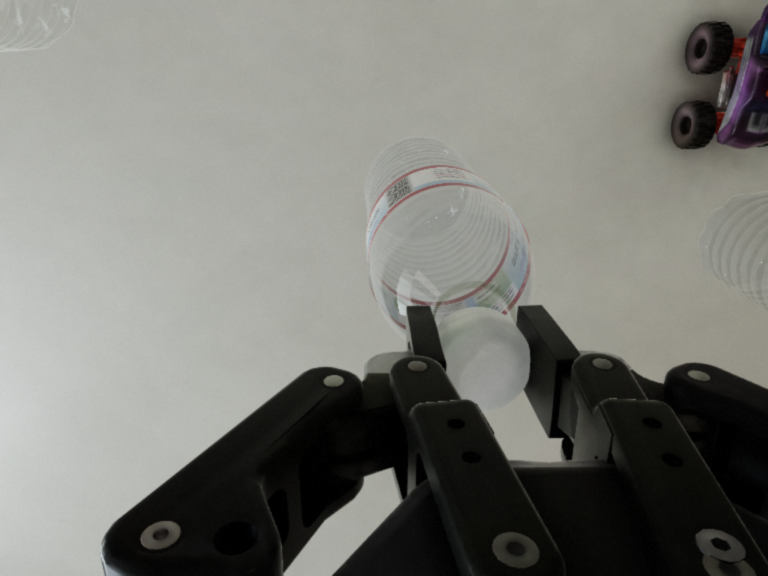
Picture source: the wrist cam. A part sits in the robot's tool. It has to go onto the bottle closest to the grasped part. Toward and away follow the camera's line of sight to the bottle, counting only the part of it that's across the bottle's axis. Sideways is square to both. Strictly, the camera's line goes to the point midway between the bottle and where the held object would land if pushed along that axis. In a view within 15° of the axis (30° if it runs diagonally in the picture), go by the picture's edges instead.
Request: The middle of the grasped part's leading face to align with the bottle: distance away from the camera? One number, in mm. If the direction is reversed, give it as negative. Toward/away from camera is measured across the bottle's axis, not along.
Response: -1.7

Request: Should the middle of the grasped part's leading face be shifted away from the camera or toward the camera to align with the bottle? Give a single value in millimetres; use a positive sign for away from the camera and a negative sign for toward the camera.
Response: -1.7

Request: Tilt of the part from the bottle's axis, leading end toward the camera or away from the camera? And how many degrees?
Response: away, 10°

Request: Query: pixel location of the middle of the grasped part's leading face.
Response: (475, 353)

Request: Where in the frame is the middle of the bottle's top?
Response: (479, 338)

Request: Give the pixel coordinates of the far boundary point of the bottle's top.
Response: (492, 367)

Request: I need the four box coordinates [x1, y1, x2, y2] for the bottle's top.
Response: [442, 303, 516, 370]

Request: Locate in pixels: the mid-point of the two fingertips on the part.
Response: (471, 333)

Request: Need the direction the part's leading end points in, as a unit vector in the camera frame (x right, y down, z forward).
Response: [-0.03, -0.22, 0.98]

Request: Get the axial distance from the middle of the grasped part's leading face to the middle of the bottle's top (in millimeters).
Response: 4.5 mm

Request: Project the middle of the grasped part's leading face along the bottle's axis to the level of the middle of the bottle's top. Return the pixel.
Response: (472, 346)

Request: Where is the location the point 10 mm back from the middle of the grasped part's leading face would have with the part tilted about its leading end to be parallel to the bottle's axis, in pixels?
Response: (482, 371)
